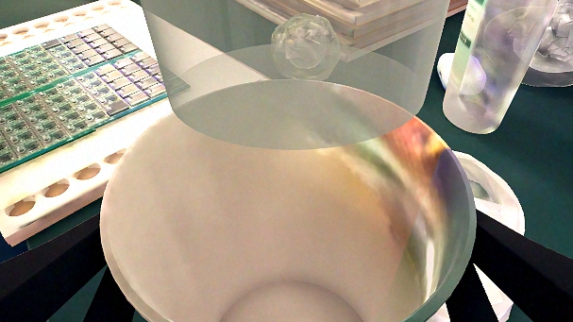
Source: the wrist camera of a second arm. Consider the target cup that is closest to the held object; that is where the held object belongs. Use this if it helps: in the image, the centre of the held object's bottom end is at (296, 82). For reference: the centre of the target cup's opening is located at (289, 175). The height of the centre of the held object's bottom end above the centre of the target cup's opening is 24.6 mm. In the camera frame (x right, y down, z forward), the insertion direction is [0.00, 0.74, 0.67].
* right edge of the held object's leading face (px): (421, 80)
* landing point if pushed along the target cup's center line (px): (296, 166)
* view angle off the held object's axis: 67°
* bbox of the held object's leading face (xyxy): [168, 42, 425, 150]
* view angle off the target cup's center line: 44°

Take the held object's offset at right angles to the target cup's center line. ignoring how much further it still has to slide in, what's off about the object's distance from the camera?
it's too far

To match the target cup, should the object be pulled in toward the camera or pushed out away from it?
Pulled in
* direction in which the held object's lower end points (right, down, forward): [0.01, 0.84, 0.55]

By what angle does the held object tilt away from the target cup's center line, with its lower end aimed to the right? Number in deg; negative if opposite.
1

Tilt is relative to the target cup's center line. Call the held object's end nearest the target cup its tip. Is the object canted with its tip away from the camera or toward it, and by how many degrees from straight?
Tip toward the camera, 9°

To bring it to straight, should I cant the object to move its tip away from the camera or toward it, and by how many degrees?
Tip away from the camera, 9°
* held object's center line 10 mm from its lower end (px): (296, 34)
